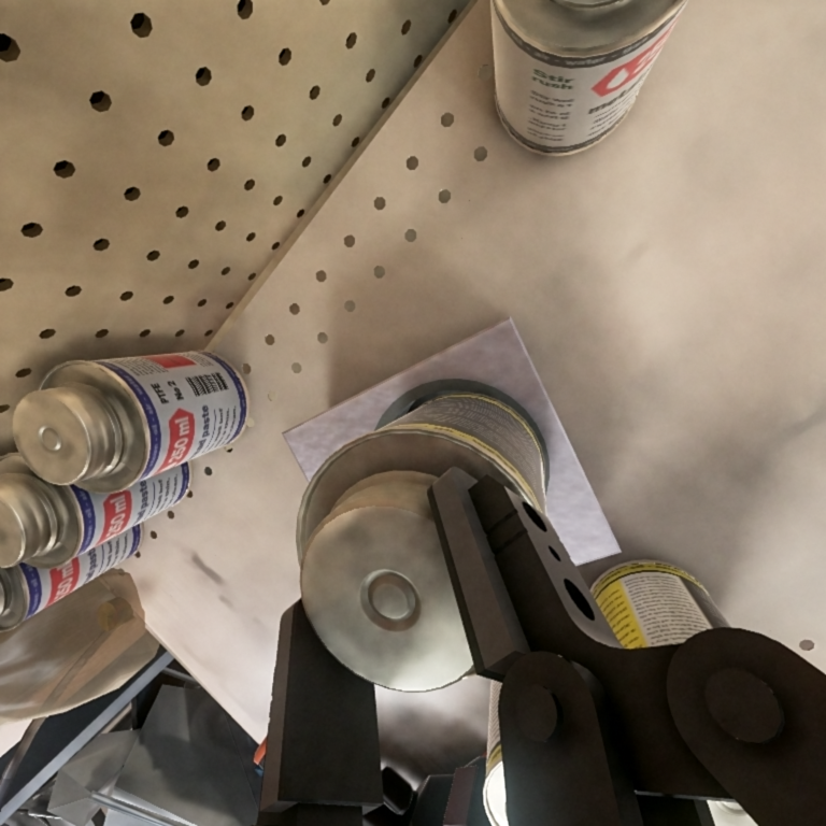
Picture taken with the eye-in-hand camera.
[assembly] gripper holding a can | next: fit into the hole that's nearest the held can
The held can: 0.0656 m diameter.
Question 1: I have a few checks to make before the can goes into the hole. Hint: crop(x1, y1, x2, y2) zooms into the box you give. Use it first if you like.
crop(250, 190, 760, 700)
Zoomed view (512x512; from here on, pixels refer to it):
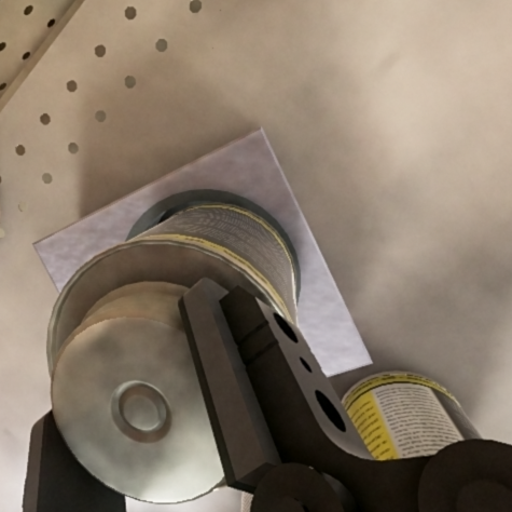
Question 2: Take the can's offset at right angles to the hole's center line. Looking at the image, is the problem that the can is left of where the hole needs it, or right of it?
It's right of it.
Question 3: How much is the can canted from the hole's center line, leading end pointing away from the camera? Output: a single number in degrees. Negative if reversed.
2
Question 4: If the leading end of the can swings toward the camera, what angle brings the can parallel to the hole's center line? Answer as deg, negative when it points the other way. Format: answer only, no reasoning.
2
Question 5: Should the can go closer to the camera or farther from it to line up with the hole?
Farther
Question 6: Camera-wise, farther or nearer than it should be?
Nearer
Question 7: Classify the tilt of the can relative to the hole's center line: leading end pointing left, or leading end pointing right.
Right
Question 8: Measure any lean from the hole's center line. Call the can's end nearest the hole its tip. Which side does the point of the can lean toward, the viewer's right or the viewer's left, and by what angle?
The viewer's right, 4°
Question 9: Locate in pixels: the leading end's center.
[215, 279]
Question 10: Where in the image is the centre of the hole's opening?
[205, 279]
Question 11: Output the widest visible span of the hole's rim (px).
161
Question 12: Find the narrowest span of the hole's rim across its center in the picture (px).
149
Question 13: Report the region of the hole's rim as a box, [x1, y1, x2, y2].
[130, 201, 288, 352]
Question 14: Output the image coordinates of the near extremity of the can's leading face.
[241, 206]
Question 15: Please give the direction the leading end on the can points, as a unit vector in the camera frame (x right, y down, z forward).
[0.28, -0.15, 0.95]
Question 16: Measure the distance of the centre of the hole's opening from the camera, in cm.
18.9 cm
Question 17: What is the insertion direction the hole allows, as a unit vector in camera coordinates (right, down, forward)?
[0.23, -0.21, 0.95]
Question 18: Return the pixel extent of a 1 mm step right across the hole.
2.2
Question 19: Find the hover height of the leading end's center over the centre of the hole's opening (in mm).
8.3
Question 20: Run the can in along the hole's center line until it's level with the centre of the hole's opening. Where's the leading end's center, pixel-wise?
[217, 272]
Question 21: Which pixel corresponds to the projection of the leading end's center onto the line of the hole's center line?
[203, 285]
